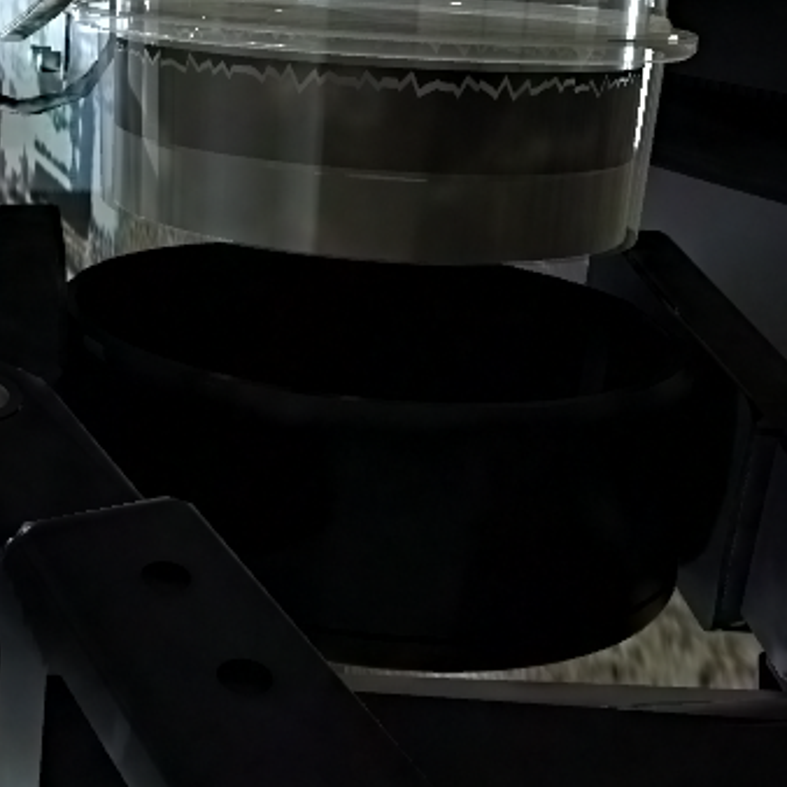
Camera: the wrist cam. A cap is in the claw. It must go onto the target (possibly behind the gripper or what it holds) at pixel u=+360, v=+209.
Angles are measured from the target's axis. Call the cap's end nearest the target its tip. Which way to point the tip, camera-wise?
Away from the camera.

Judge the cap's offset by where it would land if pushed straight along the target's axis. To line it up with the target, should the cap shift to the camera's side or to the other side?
the other side

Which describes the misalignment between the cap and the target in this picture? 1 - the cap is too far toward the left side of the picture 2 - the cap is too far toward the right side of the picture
2

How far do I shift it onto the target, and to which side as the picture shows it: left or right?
0.8 mm to the left
